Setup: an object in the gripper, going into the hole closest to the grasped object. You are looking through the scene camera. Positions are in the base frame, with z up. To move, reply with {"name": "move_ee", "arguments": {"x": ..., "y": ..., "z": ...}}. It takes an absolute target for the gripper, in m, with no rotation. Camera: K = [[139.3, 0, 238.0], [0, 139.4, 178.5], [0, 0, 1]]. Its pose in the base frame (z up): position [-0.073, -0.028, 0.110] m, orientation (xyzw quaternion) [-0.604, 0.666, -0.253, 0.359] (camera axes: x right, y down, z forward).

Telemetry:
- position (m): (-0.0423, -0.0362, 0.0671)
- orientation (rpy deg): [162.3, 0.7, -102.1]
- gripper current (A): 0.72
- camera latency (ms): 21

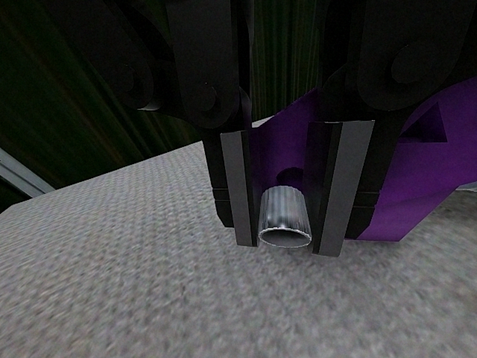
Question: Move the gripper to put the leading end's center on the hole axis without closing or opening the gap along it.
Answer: {"name": "move_ee", "arguments": {"x": -0.0442, "y": -0.0405, "z": 0.0644}}
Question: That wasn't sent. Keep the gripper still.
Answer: {"name": "move_ee", "arguments": {"x": -0.0423, "y": -0.0362, "z": 0.0671}}
